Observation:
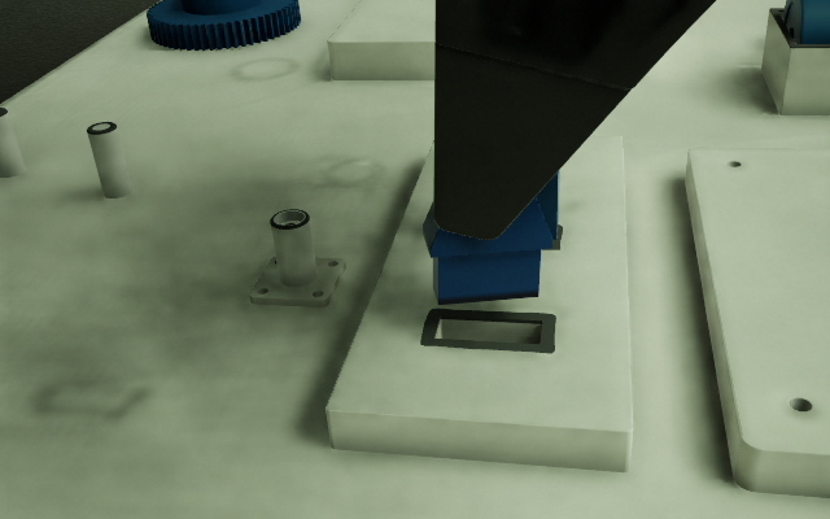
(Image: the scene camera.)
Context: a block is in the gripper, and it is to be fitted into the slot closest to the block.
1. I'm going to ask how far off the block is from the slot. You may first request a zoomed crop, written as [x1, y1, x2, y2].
[370, 210, 590, 430]
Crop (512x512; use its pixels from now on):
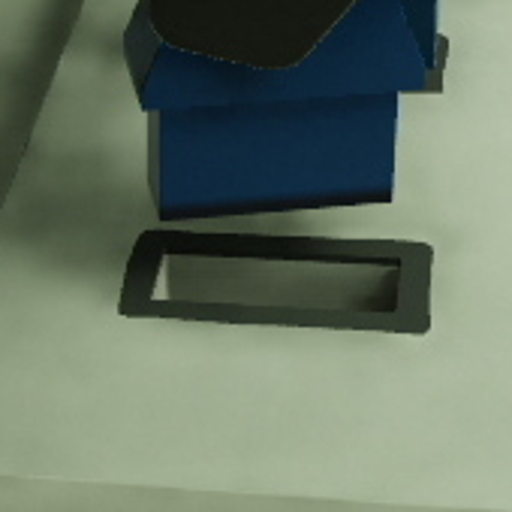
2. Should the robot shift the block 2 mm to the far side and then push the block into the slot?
Not yet. That move goes the wrong way. Tilt the block's top 2° left and 3° to the near side, pivoting on its lower end. Twist it 18° clockwise, as seen from its top. Move the block 2 mm to the near side. Then guide it straight in.
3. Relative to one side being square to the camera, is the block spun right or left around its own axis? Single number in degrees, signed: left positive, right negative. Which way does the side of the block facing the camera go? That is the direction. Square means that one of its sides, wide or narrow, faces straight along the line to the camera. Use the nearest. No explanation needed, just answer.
-12
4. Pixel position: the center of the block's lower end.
(268,191)
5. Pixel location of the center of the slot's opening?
(276,278)
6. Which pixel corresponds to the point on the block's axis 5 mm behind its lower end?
(269,134)
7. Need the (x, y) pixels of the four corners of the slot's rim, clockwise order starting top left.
(162,245), (402,258), (396,314), (147,299)
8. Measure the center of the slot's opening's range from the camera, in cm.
16.7 cm
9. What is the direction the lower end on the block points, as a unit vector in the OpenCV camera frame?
[0.02, 0.89, 0.47]
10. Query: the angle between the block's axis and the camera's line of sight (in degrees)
60°
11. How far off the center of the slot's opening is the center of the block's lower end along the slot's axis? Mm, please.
7 mm
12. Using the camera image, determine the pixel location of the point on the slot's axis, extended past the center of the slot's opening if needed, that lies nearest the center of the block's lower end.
(274,203)
